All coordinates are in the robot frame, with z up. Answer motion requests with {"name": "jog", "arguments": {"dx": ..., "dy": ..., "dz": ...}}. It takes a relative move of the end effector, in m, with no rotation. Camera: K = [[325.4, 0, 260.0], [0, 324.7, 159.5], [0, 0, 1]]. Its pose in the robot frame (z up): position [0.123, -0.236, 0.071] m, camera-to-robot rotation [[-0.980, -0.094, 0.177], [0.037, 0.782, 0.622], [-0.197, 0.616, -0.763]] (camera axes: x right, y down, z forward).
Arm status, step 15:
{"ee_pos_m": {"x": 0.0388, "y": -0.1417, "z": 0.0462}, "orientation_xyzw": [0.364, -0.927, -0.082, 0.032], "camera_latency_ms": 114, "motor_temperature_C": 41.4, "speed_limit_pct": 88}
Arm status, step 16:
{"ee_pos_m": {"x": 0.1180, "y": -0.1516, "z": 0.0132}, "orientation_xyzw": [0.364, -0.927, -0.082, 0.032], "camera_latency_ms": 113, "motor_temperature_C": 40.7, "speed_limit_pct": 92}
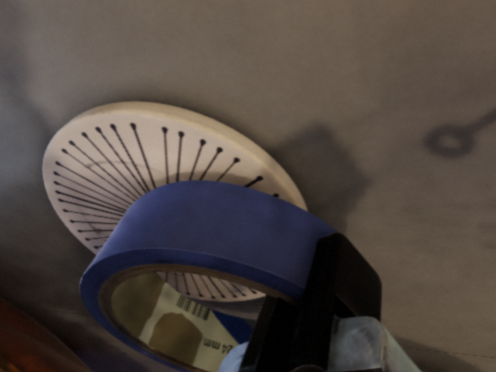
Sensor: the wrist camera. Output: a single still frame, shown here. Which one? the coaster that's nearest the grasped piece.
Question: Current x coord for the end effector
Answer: 0.1180 m

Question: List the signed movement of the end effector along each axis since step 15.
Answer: {"x": 0.0792, "y": -0.0099, "z": -0.0330}
